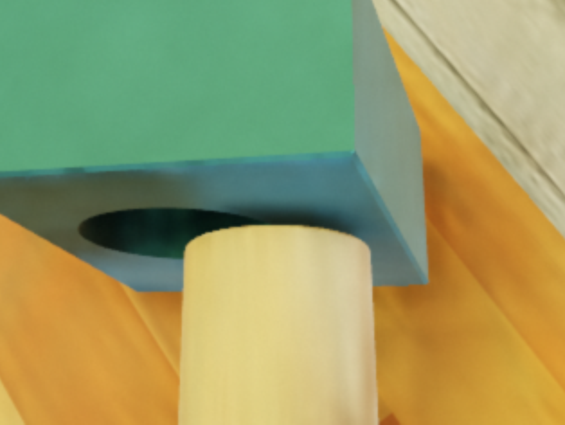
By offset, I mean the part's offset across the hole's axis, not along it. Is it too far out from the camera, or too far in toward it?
Too far in toward the camera, 5.8 mm.
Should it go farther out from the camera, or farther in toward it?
Farther out from the camera, 5.8 mm.
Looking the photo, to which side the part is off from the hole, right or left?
Right
